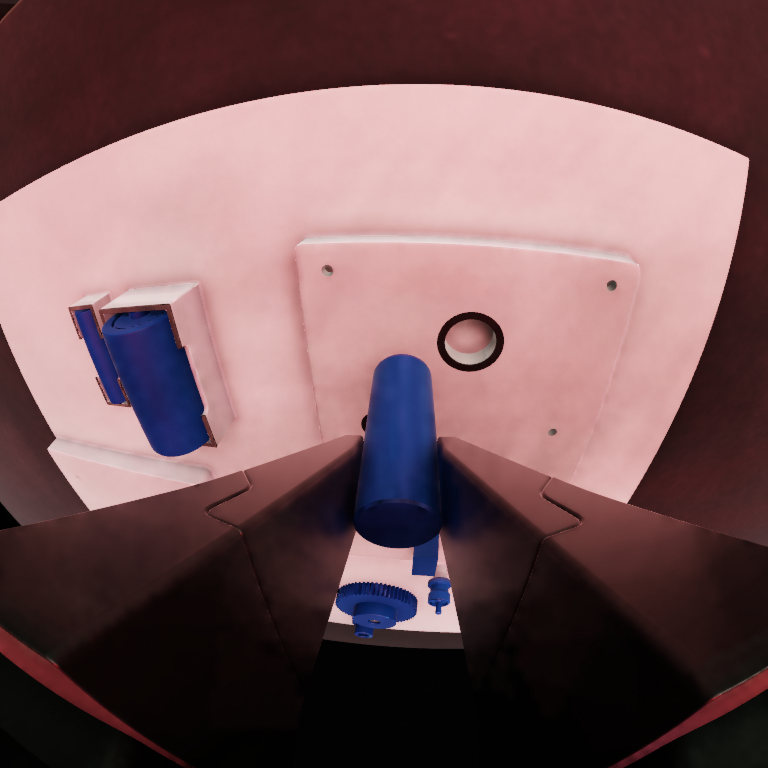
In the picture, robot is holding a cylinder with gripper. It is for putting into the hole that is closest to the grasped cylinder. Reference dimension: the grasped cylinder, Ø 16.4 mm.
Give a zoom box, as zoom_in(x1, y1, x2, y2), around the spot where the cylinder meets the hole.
zoom_in(230, 240, 530, 540)
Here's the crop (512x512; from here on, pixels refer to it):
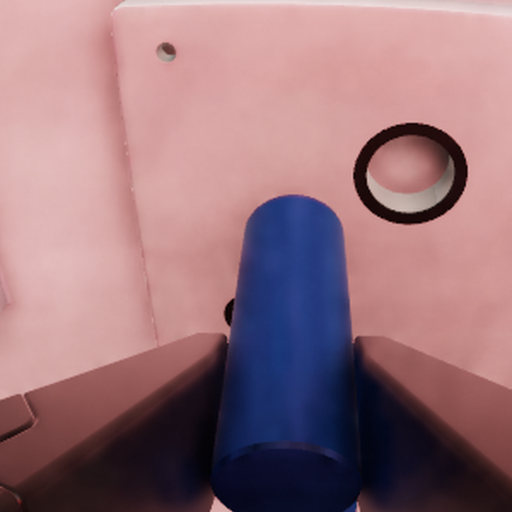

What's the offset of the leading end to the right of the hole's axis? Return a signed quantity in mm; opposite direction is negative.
-20.9

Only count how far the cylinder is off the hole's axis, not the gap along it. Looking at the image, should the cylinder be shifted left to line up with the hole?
No

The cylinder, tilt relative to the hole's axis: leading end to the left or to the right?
left

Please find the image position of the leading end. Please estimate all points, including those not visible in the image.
(294, 236)

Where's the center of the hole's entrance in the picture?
(410, 176)

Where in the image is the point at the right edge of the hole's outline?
(455, 175)

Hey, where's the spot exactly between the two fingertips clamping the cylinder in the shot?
(299, 359)

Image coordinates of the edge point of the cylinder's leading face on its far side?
(297, 276)

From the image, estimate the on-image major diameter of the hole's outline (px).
89 px

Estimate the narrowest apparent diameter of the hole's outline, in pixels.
78 px

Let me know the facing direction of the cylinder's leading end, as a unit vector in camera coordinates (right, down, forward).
[0.05, -0.57, 0.82]

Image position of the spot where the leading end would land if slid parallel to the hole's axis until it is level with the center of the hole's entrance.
(302, 174)
